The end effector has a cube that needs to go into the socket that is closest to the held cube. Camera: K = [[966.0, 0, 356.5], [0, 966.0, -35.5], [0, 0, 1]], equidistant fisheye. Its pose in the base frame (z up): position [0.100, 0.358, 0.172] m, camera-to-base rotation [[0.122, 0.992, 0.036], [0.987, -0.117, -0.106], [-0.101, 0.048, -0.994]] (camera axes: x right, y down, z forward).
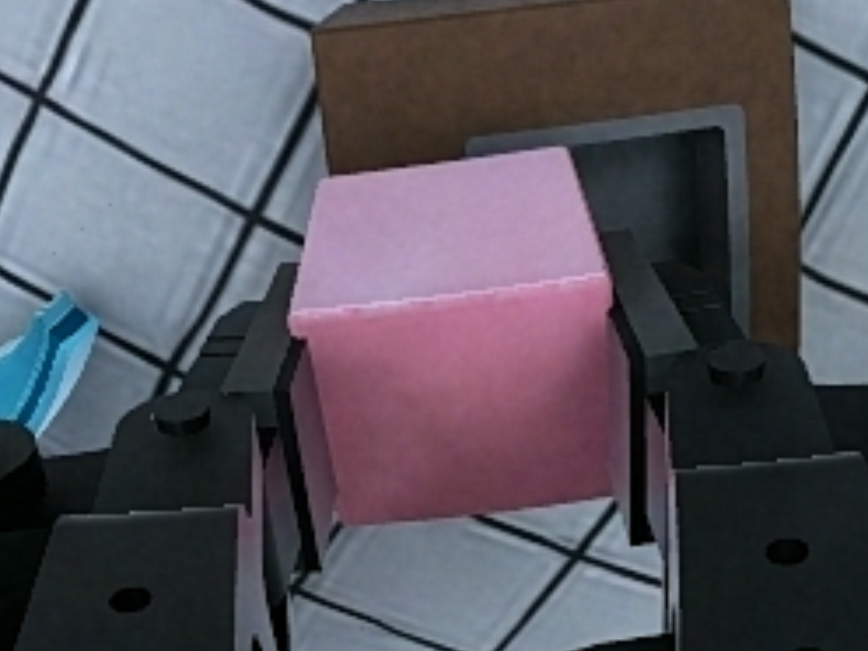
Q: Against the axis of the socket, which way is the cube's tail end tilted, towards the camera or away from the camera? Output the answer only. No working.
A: away

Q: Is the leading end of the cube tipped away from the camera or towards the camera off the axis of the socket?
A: towards

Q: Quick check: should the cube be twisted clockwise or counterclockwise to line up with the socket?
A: clockwise

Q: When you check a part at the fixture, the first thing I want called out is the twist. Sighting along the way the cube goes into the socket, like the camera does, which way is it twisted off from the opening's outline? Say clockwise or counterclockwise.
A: counterclockwise

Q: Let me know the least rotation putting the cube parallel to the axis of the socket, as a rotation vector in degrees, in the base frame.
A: [1, -11, 0]

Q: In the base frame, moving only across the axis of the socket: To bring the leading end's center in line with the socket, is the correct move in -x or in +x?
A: +x

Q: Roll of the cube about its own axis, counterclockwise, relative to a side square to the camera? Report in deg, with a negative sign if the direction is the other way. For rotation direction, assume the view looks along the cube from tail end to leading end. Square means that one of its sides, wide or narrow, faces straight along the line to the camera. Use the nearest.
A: +4

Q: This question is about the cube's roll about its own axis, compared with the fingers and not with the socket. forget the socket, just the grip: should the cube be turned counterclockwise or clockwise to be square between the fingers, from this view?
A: clockwise

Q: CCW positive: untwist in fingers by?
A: -2°

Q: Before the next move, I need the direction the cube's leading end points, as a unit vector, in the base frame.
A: [-0.19, -0.01, -0.98]

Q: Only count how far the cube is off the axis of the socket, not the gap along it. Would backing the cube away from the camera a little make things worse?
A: No

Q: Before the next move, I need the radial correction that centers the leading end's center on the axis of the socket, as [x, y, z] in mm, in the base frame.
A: [3.2, 22.4, 0.0]

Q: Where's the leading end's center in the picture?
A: [457, 264]

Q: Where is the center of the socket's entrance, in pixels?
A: [615, 251]

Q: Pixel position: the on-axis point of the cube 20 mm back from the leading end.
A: [462, 351]

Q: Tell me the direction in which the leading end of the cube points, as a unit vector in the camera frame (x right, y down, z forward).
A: [0.06, -0.24, 0.97]

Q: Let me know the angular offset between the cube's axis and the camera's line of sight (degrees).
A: 32

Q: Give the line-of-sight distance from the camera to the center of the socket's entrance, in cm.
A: 14.1 cm

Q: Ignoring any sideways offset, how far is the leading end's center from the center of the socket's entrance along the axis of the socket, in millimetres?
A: 6.1 mm

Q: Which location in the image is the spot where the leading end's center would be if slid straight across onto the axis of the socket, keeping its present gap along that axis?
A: [622, 266]

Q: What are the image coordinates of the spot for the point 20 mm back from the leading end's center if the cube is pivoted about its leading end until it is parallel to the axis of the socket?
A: [457, 323]

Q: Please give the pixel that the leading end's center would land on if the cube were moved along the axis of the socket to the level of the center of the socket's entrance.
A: [457, 249]
